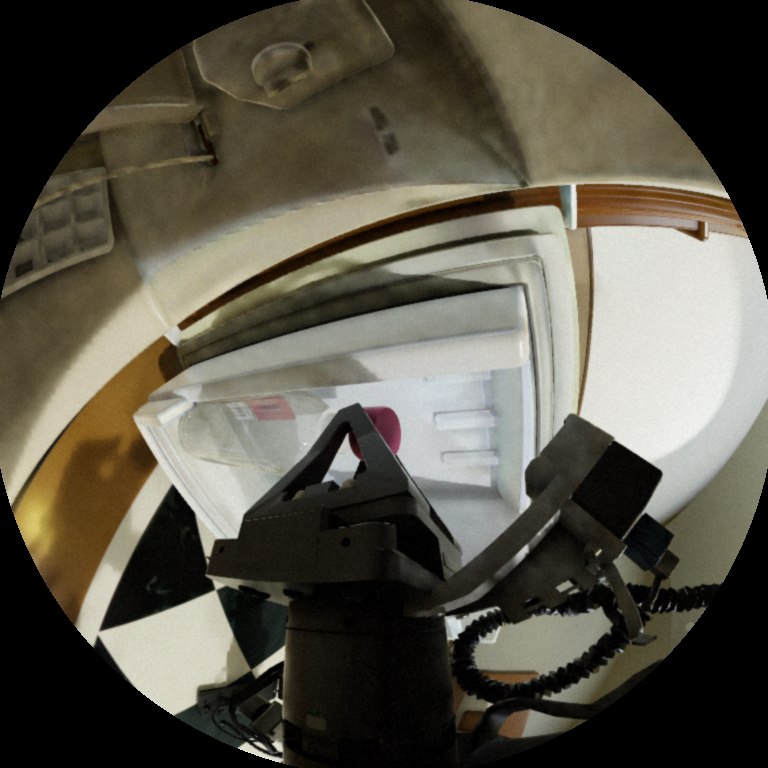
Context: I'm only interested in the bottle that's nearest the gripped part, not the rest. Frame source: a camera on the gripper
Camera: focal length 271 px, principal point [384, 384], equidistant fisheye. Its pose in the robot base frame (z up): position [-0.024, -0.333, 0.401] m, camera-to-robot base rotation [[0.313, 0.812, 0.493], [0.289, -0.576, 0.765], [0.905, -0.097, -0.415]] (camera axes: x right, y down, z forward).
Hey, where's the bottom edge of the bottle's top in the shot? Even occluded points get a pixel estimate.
[344, 454]
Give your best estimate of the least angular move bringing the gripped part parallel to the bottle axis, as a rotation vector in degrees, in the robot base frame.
[-4, 4, 0]
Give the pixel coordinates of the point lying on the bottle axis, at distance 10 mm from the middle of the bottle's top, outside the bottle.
[358, 433]
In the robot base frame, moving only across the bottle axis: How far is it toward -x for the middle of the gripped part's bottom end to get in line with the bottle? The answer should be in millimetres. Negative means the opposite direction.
-1.1
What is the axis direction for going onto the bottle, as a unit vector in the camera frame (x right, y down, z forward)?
[-0.90, 0.10, 0.41]
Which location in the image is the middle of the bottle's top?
[344, 433]
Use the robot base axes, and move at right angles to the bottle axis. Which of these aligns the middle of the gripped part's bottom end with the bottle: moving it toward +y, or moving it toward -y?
+y
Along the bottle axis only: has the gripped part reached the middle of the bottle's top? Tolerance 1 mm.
no
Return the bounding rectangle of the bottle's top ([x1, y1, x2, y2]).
[332, 412, 354, 454]
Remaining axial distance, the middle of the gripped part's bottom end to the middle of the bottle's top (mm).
15.3 mm
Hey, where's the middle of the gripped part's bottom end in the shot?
[364, 434]
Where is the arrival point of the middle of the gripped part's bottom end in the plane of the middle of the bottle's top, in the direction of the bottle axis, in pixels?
[342, 434]
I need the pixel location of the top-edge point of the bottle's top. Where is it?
[344, 412]
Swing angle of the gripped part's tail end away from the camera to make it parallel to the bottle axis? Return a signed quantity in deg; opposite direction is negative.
+6.3
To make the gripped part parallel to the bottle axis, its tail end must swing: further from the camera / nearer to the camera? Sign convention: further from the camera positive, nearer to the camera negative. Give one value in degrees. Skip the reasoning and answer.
+6.3
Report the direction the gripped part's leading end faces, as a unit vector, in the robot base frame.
[0.08, 0.08, -0.99]
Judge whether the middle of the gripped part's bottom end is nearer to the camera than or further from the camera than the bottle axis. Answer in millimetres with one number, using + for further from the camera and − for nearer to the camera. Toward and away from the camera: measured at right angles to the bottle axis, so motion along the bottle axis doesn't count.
-2.0
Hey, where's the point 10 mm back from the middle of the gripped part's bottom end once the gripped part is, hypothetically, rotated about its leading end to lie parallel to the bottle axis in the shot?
[380, 433]
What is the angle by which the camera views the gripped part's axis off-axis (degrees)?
54.5
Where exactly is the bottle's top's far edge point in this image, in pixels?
[355, 433]
